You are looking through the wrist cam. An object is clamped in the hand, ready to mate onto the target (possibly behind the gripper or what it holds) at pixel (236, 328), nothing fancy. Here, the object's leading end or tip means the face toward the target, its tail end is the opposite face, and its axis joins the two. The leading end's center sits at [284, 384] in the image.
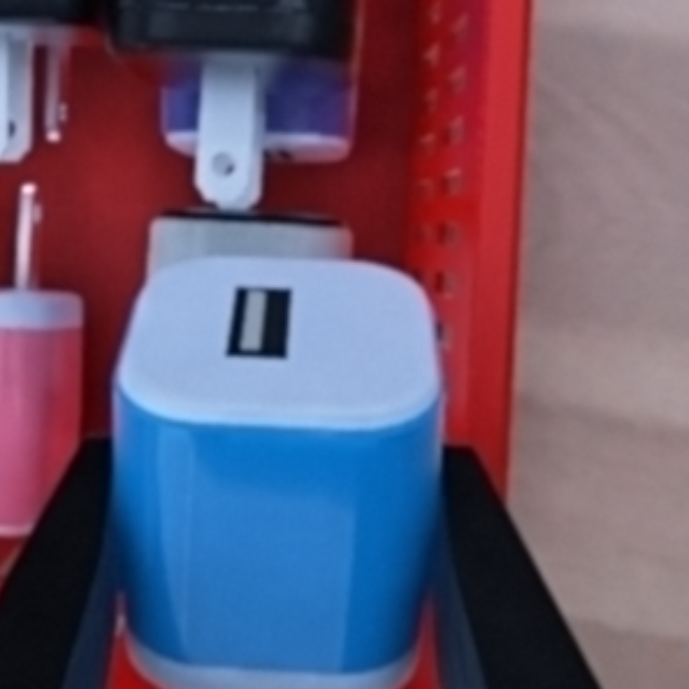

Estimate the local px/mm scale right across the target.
7.1
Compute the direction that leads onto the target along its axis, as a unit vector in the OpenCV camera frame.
[0.14, 0.01, 0.99]
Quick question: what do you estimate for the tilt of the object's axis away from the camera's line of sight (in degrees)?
34.1
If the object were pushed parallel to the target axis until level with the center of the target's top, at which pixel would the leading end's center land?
[309, 359]
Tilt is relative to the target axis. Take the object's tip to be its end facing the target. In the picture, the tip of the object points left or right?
left
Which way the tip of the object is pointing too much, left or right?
It points too much to the left.
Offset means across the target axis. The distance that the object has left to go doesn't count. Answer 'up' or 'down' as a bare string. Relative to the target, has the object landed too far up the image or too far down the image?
down
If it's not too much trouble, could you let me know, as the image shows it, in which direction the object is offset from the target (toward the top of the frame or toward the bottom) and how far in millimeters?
Toward the bottom of the frame, 4.2 mm
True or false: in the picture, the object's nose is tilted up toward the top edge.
True
